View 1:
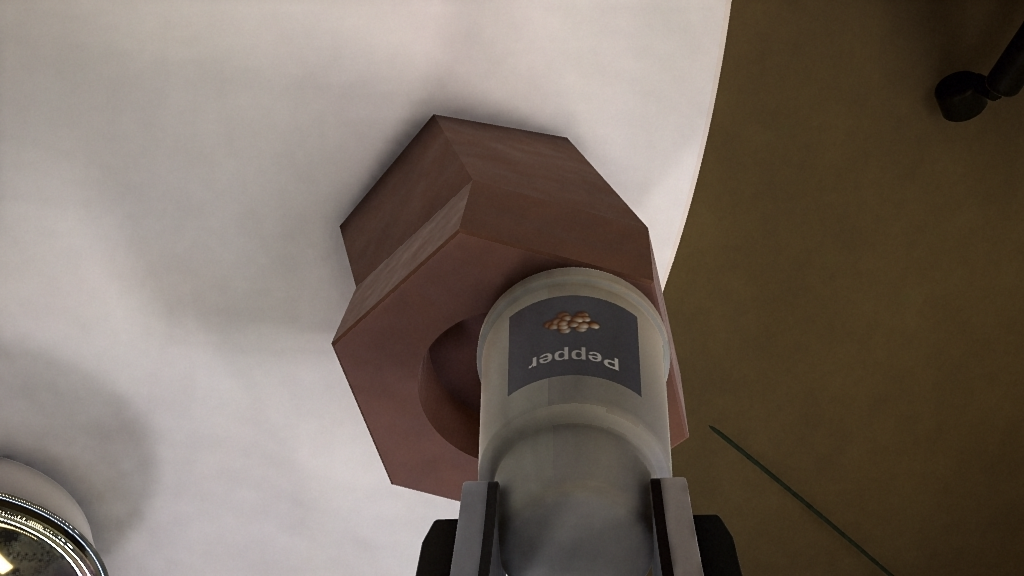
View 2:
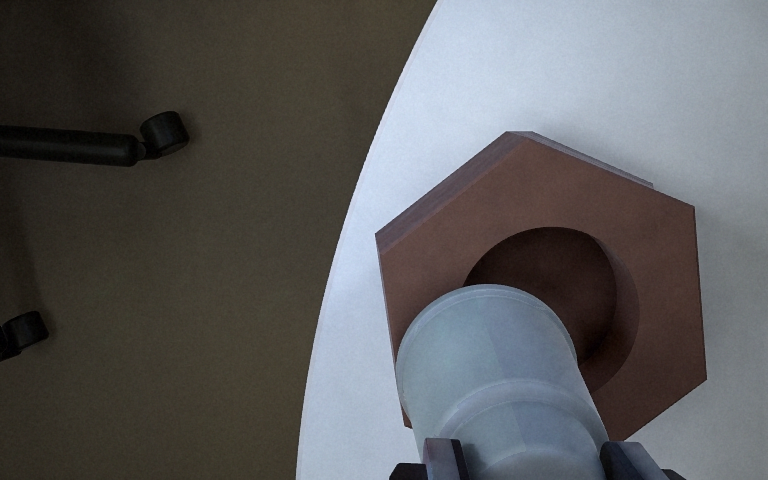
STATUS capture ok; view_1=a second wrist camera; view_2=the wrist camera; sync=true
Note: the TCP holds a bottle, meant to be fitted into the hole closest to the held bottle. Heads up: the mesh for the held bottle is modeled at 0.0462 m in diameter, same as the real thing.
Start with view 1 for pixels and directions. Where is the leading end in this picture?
(572, 352)
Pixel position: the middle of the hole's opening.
(512, 392)
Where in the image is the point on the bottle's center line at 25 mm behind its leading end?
(573, 408)
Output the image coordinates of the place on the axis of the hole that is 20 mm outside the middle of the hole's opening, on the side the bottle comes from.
(505, 442)
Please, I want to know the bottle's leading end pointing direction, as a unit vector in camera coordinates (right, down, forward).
[0.05, -0.44, 0.90]
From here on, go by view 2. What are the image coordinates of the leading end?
(484, 368)
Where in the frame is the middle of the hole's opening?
(547, 318)
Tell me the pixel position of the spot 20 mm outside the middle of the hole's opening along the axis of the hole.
(568, 341)
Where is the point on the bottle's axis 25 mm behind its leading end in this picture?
(499, 410)
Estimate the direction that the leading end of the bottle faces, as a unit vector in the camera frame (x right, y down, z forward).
[-0.02, -0.24, 0.97]
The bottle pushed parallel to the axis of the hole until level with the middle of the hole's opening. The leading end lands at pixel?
(483, 365)
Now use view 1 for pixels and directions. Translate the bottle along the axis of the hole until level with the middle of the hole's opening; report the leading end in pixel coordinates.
(572, 347)
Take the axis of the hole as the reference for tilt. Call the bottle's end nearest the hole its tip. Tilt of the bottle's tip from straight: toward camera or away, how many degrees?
Away, 4°
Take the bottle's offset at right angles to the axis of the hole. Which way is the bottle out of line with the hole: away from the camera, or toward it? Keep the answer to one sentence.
It is out of line toward the camera.
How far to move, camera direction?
15.3 mm away from the camera.
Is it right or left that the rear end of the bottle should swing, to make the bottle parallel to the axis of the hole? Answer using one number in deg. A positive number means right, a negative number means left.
-1
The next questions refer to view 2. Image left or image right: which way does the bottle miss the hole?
Image left
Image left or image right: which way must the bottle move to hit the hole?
Image right
